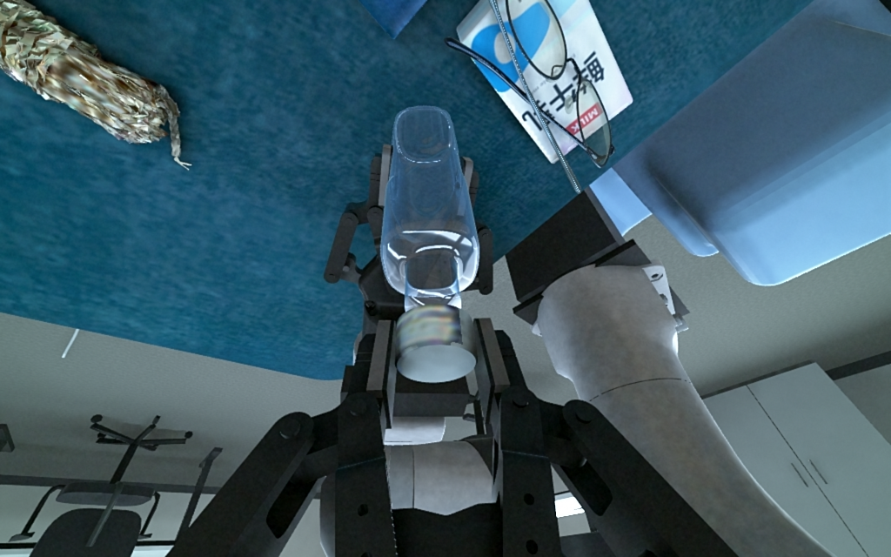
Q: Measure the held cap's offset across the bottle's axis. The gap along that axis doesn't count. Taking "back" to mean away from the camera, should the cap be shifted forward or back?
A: forward
